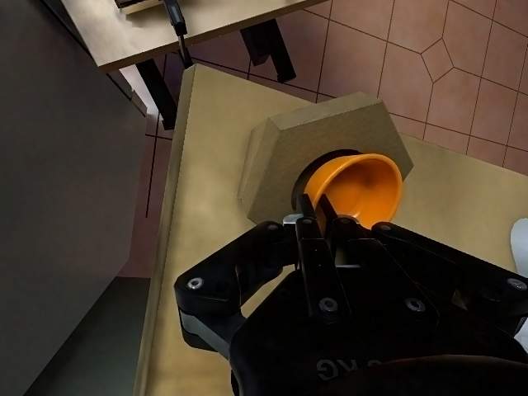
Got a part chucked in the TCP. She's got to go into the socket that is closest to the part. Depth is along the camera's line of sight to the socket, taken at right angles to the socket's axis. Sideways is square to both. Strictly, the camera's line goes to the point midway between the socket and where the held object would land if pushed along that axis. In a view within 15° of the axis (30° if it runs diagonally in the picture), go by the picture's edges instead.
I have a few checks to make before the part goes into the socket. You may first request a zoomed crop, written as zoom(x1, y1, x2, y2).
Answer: zoom(240, 90, 410, 260)
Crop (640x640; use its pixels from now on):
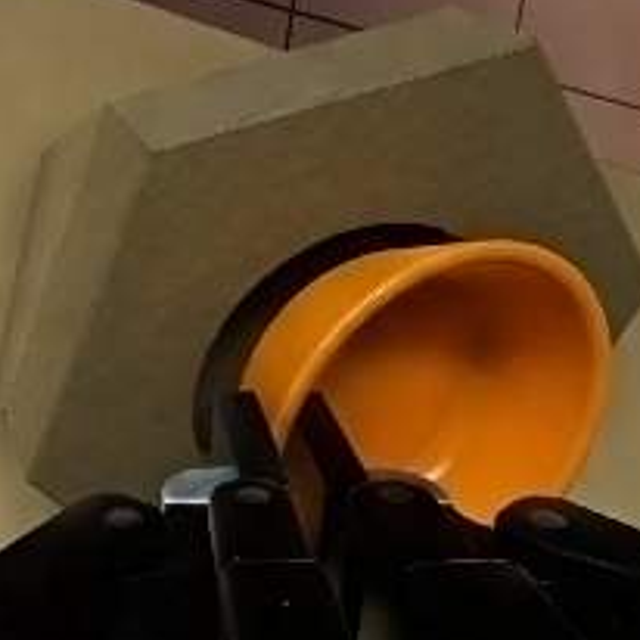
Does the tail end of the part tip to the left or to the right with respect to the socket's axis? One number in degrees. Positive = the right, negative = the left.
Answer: 10
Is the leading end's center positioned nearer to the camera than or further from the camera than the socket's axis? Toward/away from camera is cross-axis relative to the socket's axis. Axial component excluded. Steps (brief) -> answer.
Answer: Leading end at [358, 389], socket at [352, 381]
Gap along the axis ≈ 6.2 mm
Pushed straight in, it lands at [344, 374]
Its miss has a component of 10.7 px nearer to the camera
Scale that way ≈ 3.37 px/mm
Offset = 10.7 / 3.37 = 3.2 mm
Answer: nearer
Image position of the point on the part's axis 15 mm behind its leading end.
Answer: [403, 419]
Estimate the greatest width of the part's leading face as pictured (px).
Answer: 291
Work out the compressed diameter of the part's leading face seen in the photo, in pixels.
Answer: 210
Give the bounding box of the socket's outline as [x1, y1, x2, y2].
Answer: [191, 222, 506, 512]
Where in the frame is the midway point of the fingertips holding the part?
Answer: [264, 434]
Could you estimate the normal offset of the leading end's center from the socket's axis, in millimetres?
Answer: 3.2
